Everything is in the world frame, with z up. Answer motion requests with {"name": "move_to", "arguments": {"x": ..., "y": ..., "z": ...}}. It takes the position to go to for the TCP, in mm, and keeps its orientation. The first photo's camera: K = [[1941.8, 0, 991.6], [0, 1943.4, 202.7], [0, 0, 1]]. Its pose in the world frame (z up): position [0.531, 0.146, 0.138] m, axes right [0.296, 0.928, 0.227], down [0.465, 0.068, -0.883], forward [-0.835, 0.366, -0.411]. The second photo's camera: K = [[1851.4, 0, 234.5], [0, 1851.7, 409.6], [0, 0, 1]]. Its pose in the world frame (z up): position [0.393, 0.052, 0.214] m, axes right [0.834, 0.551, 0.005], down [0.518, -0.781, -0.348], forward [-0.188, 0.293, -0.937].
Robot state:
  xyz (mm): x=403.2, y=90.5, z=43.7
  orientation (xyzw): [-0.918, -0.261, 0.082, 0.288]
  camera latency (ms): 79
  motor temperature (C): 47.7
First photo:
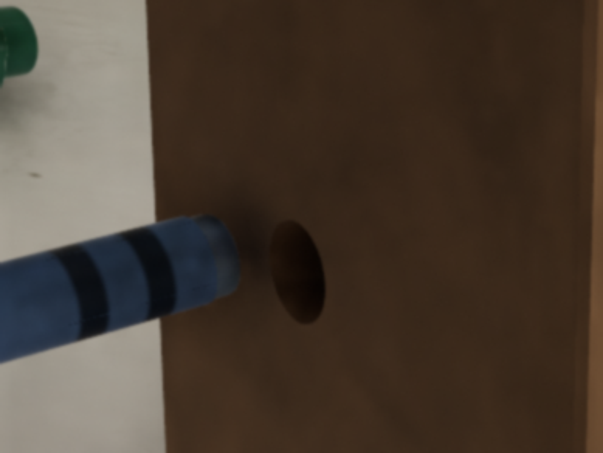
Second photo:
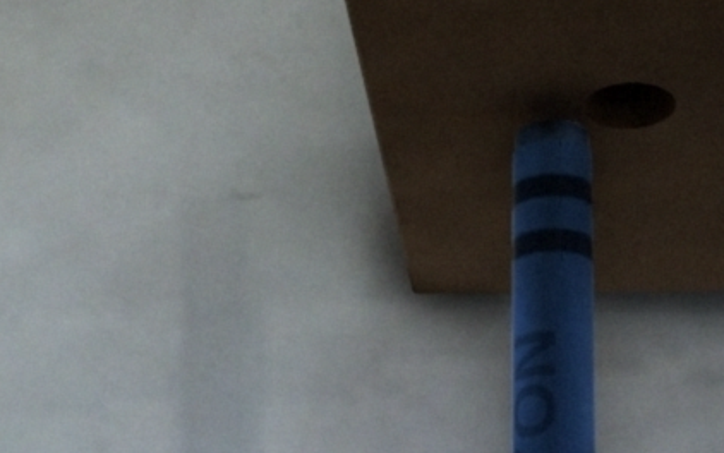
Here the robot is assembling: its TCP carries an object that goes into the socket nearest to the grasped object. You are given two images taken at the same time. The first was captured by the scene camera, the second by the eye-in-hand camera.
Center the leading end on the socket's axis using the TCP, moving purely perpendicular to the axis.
{"name": "move_to", "arguments": {"x": 409.8, "y": 94.2, "z": 45.1}}
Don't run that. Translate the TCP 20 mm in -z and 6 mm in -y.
{"name": "move_to", "arguments": {"x": 403.2, "y": 84.5, "z": 23.7}}
